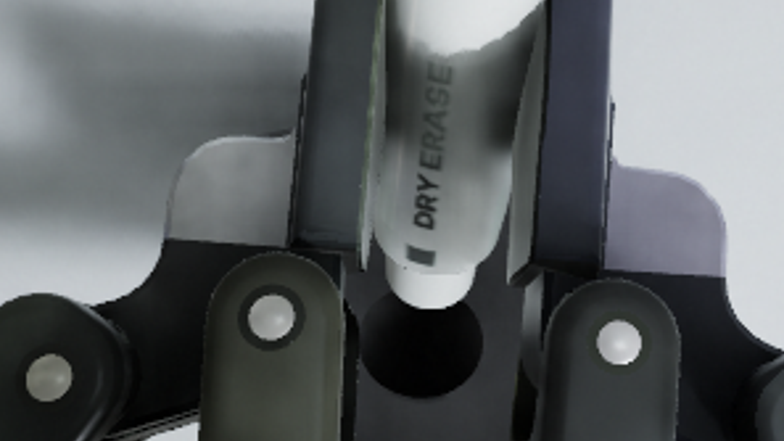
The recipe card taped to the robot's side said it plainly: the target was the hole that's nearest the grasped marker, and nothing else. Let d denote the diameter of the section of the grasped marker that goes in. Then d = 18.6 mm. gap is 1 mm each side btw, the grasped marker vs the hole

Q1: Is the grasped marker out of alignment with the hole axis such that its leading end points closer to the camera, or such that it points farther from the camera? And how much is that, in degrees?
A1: 0 degrees

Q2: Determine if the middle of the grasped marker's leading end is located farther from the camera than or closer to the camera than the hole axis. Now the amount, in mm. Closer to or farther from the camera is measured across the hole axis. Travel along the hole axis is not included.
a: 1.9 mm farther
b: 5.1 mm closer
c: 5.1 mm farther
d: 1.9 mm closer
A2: a

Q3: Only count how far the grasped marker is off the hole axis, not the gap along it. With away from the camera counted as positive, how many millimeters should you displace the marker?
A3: -1.9 mm

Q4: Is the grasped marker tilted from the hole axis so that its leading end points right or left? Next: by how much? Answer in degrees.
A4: left, 1 degree
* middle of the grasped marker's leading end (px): (429,273)
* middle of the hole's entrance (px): (420,339)
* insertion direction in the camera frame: [-0.06, 0.60, 0.80]
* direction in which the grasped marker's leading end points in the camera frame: [-0.08, 0.59, 0.80]

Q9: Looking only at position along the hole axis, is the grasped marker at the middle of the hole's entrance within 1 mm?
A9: no
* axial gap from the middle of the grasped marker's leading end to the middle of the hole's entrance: 17.8 mm
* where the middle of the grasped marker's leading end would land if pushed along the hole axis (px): (424,329)
